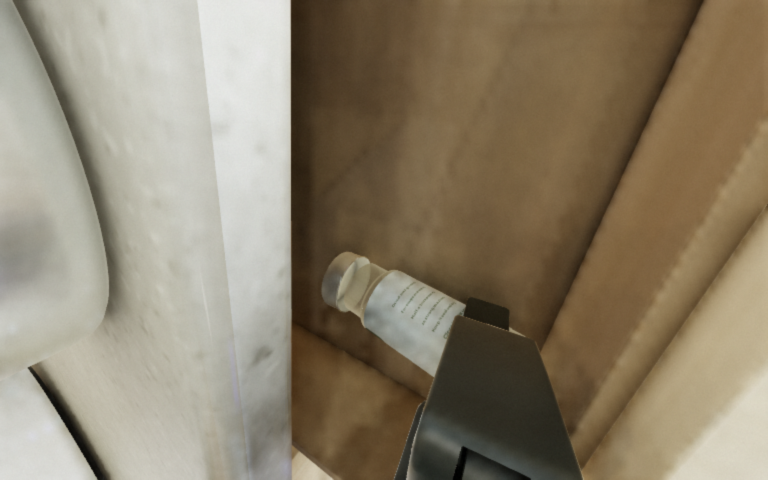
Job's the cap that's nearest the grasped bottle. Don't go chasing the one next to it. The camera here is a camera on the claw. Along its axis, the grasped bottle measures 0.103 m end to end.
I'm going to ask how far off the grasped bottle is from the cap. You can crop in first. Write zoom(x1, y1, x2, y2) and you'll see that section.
zoom(310, 240, 520, 450)
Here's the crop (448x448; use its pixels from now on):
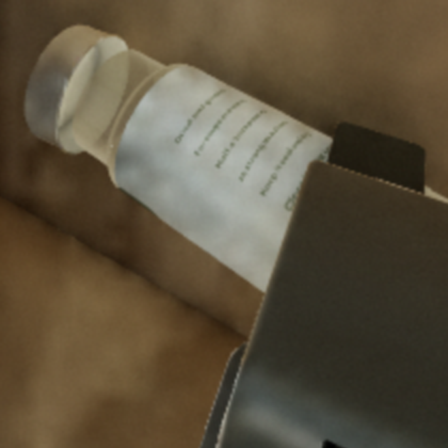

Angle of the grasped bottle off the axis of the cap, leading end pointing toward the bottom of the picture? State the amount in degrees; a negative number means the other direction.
-7

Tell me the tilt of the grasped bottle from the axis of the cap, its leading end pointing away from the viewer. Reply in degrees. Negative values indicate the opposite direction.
+7

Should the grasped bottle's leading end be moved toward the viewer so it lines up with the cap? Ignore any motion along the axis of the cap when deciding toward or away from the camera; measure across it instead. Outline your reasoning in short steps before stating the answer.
Leading end at [112, 100], cap at [95, 94]
Gap along the axis ≈ 3.9 mm
Pushed straight in, it lands at [102, 96]
Its miss has a component of 7.2 px away from the viewer
Scale that way ≈ 1.36 px/mm
Offset = 7.2 / 1.36 = 5.3 mm
Final answer: yes
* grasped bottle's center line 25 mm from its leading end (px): [172, 136]
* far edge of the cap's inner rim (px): [119, 104]
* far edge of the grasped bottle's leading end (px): [137, 111]
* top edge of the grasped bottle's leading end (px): [139, 52]
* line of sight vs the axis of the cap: 63 degrees
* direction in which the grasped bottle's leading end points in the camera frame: [-0.77, -0.35, 0.53]
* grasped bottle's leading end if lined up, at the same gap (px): [105, 98]
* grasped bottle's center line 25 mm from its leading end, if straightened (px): [180, 128]
